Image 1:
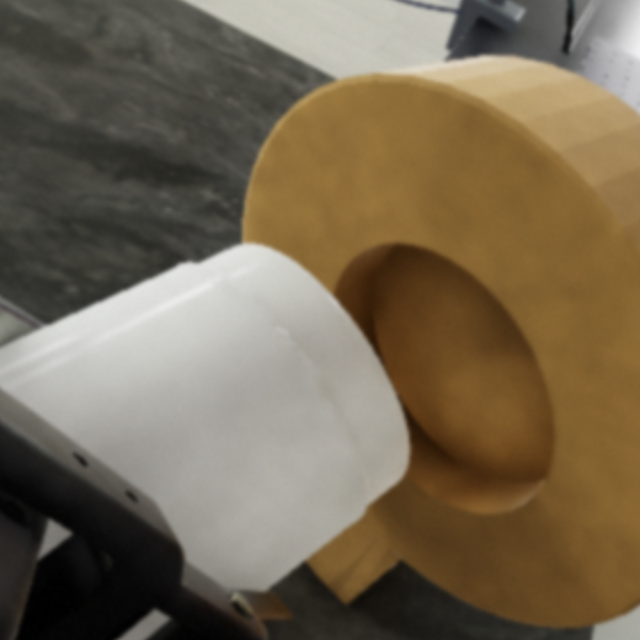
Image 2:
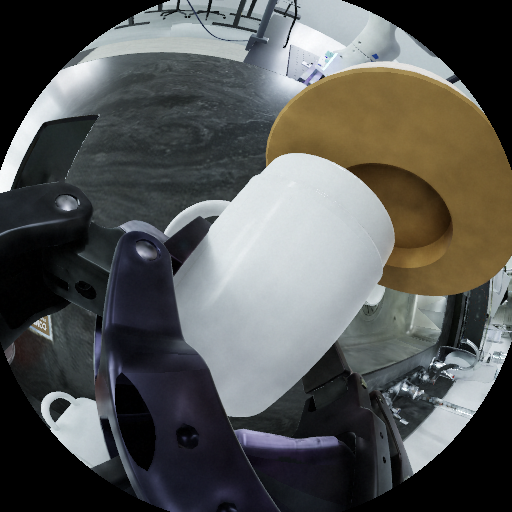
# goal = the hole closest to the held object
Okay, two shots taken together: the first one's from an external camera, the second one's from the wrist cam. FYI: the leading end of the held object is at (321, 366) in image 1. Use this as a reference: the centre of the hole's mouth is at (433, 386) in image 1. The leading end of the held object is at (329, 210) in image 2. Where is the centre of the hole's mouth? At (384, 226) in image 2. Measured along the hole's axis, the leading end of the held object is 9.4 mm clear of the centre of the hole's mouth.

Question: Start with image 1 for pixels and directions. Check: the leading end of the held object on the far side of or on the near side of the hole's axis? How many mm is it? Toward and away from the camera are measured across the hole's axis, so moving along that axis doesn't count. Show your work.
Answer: Image 1: leading end at (321, 366), hole at (433, 386)
Image 2: leading end at (329, 210), hole at (384, 226)
Let g be the gap along the axis, d the offset away from image 1's camera, and s the offset downward in image 1
s ≈ -17.2 mm
In image 1 it looks 20.1 mm out along the axis: 0.8 g + 0.6 d + 0.04 s = 20.1
In image 2 it looks -26.5 mm across the axis (right is positive): -0.95 d + 0.32 s = -26.5
Solving: g = 9.4 mm, d = 22.1 mm
Answer: far side, 22.1 mm
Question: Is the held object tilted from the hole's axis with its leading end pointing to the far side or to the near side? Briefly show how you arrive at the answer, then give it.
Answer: If it were straight, the held object would be seen about 59° from end-on
It's seen about 70° from end-on
Its tail end leans 70 - 59 = 11° to the far side, so its leading end points to the near side
Answer: near side
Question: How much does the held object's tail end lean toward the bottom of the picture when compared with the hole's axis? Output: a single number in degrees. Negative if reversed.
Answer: 4
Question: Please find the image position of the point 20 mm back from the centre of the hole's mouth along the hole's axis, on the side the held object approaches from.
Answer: (369, 425)
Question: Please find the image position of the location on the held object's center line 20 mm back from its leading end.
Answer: (249, 410)
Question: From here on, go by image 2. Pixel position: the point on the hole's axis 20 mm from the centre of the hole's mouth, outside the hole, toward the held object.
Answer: (372, 259)
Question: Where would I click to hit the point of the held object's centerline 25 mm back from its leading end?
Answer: (298, 251)
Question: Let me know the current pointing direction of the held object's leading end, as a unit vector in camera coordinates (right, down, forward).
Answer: [0.63, -0.78, 0.03]
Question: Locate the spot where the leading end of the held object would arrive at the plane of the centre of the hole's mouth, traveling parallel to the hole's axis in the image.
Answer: (336, 197)
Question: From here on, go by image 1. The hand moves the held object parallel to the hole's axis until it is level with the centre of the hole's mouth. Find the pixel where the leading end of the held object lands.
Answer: (351, 351)
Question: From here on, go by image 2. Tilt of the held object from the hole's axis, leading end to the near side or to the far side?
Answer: near side
